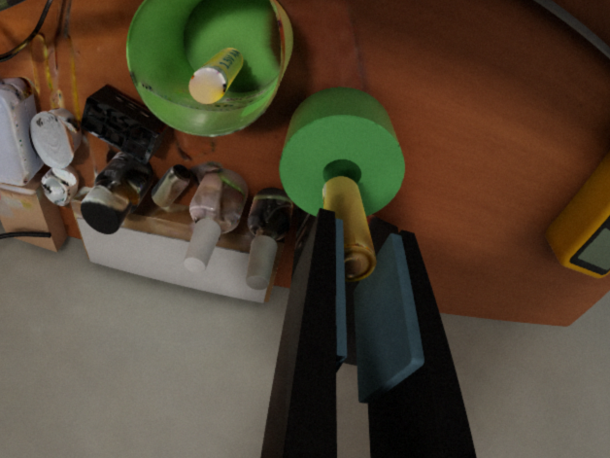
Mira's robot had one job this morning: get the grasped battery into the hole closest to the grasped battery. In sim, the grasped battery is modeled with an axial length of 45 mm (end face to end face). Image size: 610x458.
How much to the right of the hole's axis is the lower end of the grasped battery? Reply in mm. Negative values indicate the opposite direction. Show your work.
Leading end at (340, 190), hole at (342, 174)
Gap along the axis ≈ 17.6 mm
Pushed straight in, it lands at (339, 166)
Its miss has a component of 2.0 px to the left
Scale that way ≈ 2.28 px/mm
Offset = 2.0 / 2.28 = 0.9 mm
=> -0.9

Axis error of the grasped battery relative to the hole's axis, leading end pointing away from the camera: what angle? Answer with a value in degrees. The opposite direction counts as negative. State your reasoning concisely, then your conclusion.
If it were straight, the grasped battery would be seen about 36° from end-on
It's seen about 28° from end-on
Its back end leans 36 - 28 = 8° nearer to the camera, so its leading end points further from the camera
=> +8

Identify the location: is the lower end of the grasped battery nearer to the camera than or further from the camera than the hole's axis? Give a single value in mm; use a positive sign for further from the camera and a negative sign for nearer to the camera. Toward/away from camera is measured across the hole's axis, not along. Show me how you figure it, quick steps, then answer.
Leading end at (340, 190), hole at (342, 174)
Gap along the axis ≈ 17.6 mm
Pushed straight in, it lands at (339, 166)
Its miss has a component of 7.4 px nearer to the camera
Scale that way ≈ 1.92 px/mm
Offset = 7.4 / 1.92 = 3.9 mm
=> -3.9
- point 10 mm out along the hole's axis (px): (342, 187)
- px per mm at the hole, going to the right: 2.3
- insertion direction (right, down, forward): [-0.02, -0.69, 0.72]
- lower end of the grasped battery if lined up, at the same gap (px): (343, 197)
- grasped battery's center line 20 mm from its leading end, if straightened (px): (341, 224)
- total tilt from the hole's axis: 9°
